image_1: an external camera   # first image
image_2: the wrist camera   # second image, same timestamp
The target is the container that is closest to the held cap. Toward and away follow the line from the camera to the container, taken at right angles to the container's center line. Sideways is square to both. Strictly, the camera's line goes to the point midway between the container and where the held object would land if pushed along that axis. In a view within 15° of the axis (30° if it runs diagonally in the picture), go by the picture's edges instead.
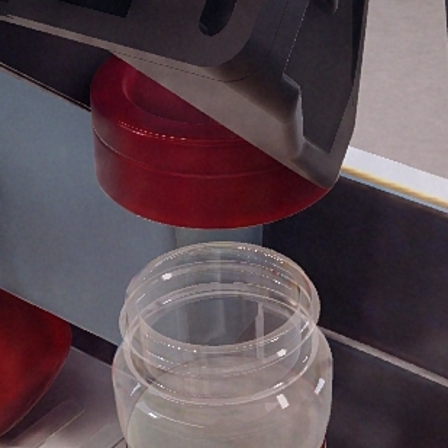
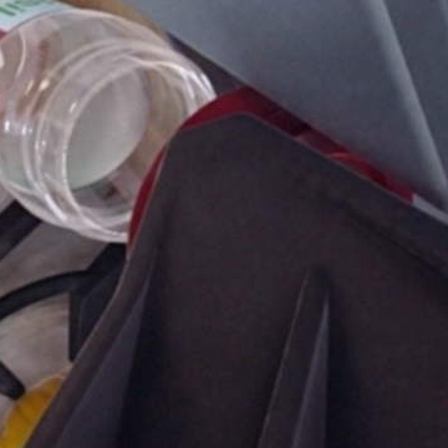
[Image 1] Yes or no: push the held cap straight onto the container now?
Yes. It's lined up and straight, so slide it straight on.
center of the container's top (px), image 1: [218, 292]
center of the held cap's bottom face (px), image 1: [218, 162]
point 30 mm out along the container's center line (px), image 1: [211, 160]
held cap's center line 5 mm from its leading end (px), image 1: [217, 138]
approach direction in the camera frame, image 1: [0.02, 0.82, 0.57]
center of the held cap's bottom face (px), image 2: [245, 217]
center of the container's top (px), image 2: [145, 153]
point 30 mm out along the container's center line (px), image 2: [241, 209]
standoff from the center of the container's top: 30.1 mm
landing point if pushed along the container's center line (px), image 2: [150, 160]
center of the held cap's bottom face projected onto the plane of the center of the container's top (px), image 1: [225, 296]
